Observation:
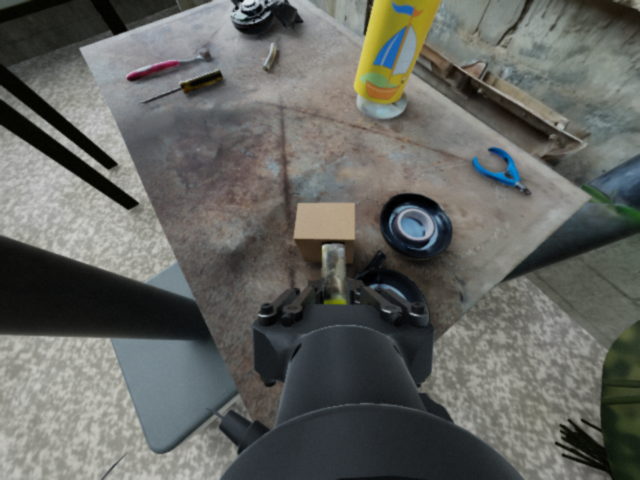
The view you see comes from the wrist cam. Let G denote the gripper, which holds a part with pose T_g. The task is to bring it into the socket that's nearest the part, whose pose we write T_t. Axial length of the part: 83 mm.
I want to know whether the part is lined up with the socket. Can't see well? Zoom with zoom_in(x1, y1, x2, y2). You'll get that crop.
zoom_in(280, 220, 380, 320)
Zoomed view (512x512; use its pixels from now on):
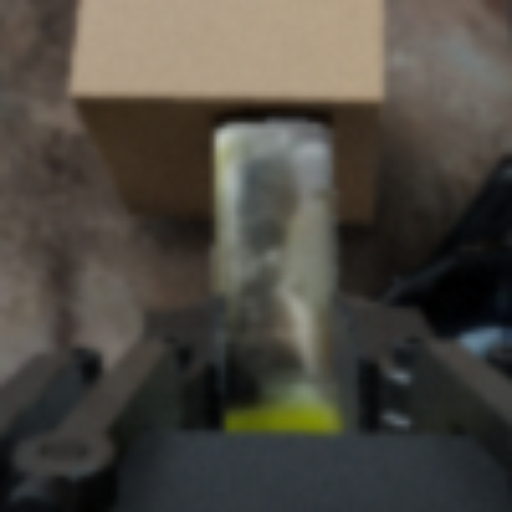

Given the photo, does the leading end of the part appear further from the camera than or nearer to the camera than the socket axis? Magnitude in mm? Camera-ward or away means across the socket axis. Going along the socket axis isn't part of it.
Unclear from this view: somewhere between 8 mm nearer and 4 mm further. A closer look or another angle would help.

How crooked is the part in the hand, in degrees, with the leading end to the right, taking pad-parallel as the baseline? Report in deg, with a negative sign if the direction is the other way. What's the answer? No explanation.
0

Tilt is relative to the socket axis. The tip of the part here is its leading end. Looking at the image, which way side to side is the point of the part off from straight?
Left

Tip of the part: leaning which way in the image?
Left

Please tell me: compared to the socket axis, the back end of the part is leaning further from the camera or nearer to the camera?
Nearer

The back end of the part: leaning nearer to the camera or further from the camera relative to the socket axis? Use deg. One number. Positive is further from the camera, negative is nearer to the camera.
-7
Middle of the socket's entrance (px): (271, 123)
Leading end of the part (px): (271, 132)
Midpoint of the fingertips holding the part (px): (275, 306)
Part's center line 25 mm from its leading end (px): (275, 239)
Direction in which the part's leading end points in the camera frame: [0.00, -0.85, 0.52]
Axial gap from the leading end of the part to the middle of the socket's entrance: 4 mm
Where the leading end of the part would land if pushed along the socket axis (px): (272, 115)
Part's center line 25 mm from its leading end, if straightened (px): (266, 244)
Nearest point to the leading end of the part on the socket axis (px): (271, 140)
